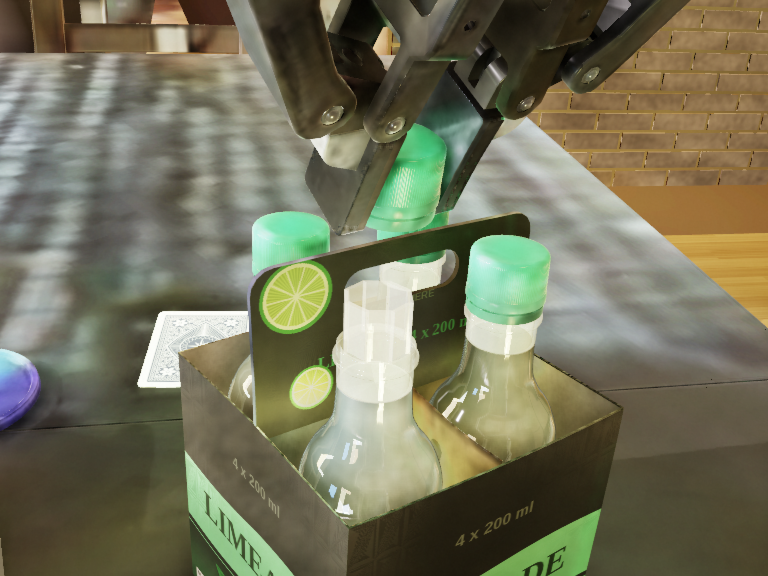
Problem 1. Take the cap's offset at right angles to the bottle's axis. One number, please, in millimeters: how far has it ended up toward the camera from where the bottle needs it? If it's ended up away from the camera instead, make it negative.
+1.3 mm

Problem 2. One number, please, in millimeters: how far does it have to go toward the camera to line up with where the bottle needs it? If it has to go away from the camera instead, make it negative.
-1.3 mm

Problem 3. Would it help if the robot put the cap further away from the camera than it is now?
Yes

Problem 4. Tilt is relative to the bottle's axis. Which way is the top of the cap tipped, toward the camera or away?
toward

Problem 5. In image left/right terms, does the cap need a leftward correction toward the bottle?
Yes

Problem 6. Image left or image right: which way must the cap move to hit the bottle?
Image left

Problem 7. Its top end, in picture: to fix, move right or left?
left

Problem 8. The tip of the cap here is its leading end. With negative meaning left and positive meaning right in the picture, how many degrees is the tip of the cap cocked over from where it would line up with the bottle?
-5°

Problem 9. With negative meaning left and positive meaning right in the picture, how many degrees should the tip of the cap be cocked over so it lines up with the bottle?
5°
